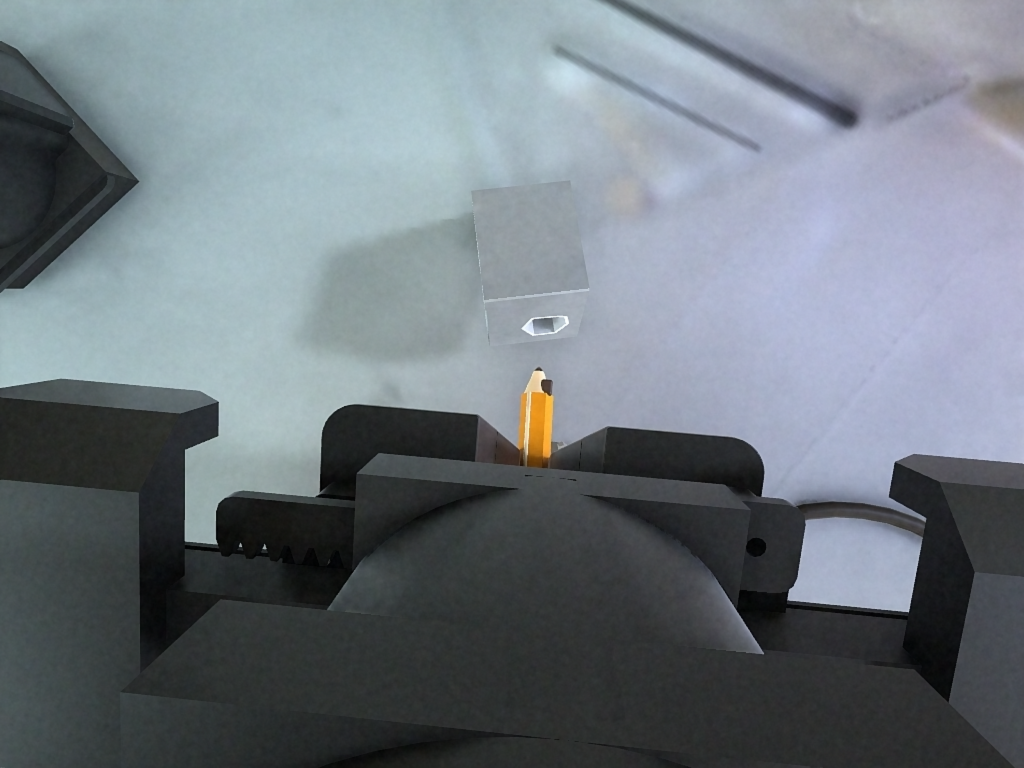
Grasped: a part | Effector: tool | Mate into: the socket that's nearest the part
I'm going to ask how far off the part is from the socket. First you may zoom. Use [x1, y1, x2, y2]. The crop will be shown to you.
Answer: [470, 280, 690, 500]
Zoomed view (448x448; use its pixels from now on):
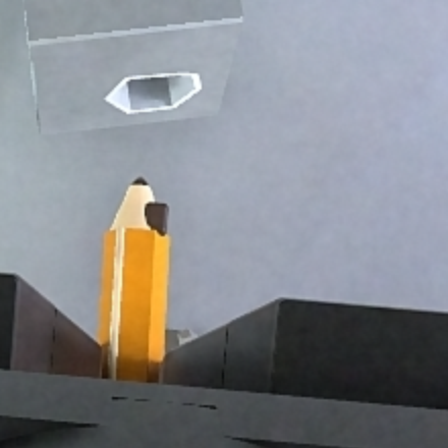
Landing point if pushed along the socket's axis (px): (131, 107)
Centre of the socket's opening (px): (154, 92)
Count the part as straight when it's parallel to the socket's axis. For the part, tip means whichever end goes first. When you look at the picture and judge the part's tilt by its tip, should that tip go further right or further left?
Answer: The tip should go further left.
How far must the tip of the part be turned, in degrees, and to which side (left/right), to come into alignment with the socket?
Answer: 11 degrees, left
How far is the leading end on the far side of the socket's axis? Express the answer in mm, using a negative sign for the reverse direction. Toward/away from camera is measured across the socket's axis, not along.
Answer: +4.5
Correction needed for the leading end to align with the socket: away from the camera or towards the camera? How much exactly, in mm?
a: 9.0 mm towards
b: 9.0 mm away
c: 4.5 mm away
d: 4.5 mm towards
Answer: d
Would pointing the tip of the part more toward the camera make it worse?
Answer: Yes
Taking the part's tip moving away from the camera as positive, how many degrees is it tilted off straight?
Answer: -4°
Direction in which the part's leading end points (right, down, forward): [0.07, -0.97, 0.22]
